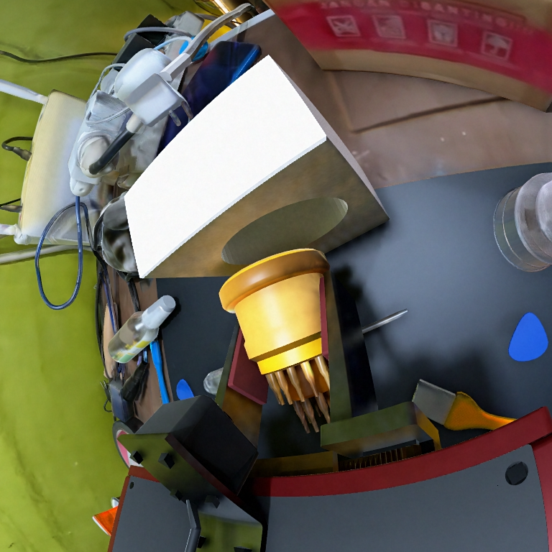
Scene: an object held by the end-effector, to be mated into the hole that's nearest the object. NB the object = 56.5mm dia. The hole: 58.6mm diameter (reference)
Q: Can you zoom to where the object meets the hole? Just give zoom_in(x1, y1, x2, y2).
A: zoom_in(100, 100, 440, 440)
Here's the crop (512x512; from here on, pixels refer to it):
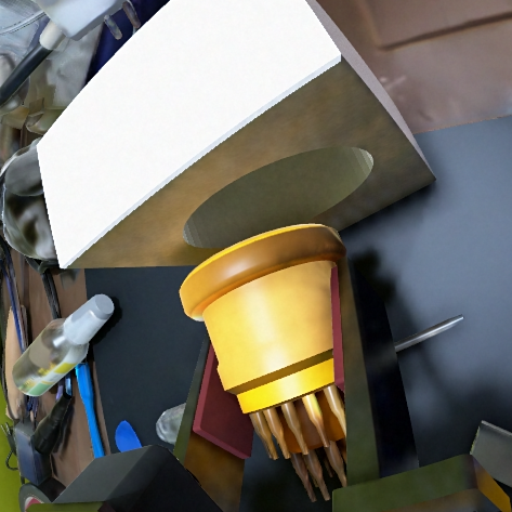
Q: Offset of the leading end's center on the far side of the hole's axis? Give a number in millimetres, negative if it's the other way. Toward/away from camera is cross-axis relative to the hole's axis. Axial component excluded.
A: 21.7
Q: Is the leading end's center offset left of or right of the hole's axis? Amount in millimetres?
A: 13.2 mm left
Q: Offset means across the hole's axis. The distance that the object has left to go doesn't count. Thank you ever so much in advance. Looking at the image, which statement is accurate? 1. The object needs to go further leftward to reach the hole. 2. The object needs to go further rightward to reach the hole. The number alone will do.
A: 2
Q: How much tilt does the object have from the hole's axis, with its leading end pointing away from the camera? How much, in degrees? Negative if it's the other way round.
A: 4
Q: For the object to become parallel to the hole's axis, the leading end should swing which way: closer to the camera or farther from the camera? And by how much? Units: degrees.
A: 4° closer
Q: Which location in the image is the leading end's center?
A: x=258, y=262
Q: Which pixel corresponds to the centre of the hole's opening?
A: x=280, y=204
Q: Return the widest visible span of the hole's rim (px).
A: 205
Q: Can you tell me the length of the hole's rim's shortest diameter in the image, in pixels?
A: 67
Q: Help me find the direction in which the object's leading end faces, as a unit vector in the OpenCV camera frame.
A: [-0.35, -0.90, 0.26]
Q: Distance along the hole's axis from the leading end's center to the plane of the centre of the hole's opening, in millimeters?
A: 8.9 mm
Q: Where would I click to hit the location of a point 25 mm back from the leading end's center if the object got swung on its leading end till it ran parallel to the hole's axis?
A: x=286, y=332
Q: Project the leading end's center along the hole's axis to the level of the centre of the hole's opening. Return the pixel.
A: x=249, y=238
